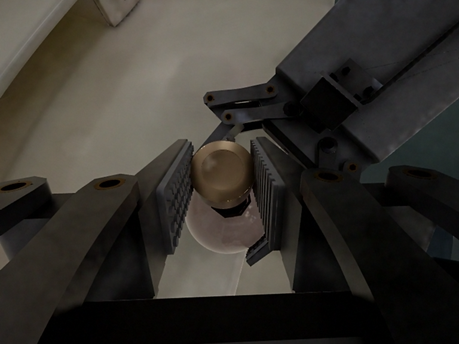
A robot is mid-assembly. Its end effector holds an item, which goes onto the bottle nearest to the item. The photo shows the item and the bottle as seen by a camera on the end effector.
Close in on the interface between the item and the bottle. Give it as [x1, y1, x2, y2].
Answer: [170, 130, 280, 240]
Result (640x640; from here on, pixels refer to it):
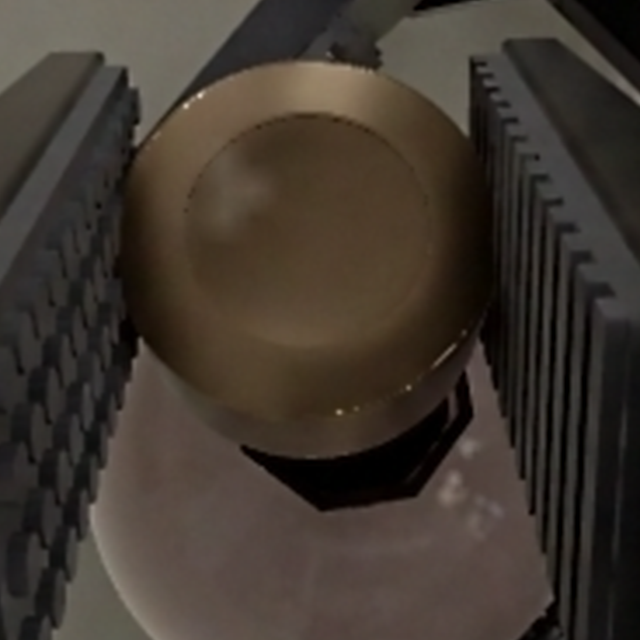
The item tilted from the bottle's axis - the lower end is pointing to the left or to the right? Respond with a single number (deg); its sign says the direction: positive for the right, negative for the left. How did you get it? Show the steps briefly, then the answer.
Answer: Lower end at [312, 290]
10 mm back along its center line: [308, 248]
If it were straight, that would be at [309, 266]
The difference has a component of 1.0 px to the left
At about 12.88 px/mm, that's 1.0 / 12.88 = 0.1 mm
Its back end leans asin(0.1 / 10) = 1° that way, so its lower end points to the right
Answer: 1
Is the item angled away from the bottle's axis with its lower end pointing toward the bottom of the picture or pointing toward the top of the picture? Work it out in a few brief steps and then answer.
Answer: Lower end at [312, 290]
10 mm back along its center line: [308, 248]
If it were straight, that would be at [309, 266]
The difference has a component of 18.3 px toward the top of the picture
At about 12.6 px/mm, that's 18.3 / 12.6 = 1.5 mm
Its back end leans asin(1.5 / 10) = 9° that way, so its lower end points toward the bottom of the picture
Answer: down
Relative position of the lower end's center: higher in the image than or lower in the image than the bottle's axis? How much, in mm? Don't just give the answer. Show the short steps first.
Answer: Lower end at [312, 290], bottle at [352, 385]
Gap along the axis ≈ 14.3 mm
Pushed straight on, it lands at [315, 317]
Its miss has a component of 67.8 px toward the top of the picture
Scale that way ≈ 10.38 px/mm
Offset = 67.8 / 10.38 = 6.5 mm
Answer: higher, 6.5 mm
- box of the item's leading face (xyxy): [140, 135, 483, 460]
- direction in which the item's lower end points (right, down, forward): [0.00, 0.36, 0.93]
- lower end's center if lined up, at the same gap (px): [353, 366]
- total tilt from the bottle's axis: 8°
